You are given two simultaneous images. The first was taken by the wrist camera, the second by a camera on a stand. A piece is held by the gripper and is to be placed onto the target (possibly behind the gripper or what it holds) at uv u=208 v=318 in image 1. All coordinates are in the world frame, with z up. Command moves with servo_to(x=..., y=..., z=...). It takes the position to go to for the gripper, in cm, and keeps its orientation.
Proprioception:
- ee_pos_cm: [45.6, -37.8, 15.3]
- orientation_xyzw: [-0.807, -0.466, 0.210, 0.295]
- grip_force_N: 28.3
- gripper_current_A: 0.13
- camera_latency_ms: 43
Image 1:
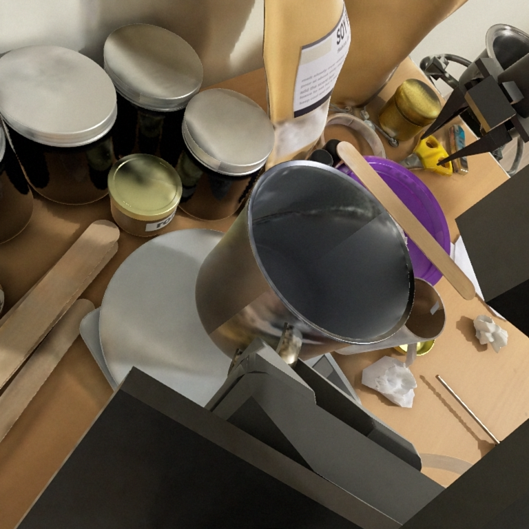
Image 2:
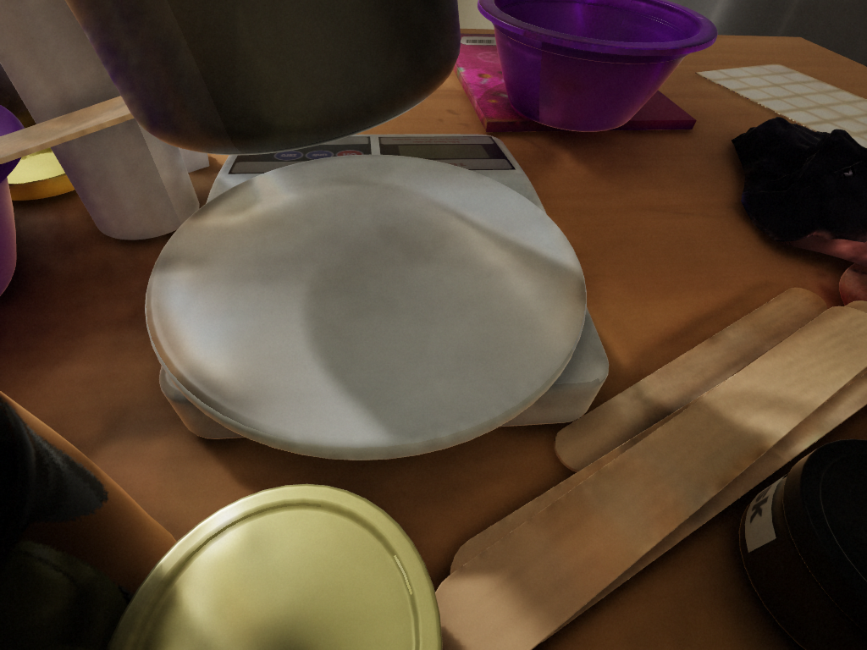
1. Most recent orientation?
[-0.807, -0.466, 0.210, 0.295]
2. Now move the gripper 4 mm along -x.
servo_to(x=45.2, y=-37.8, z=15.3)
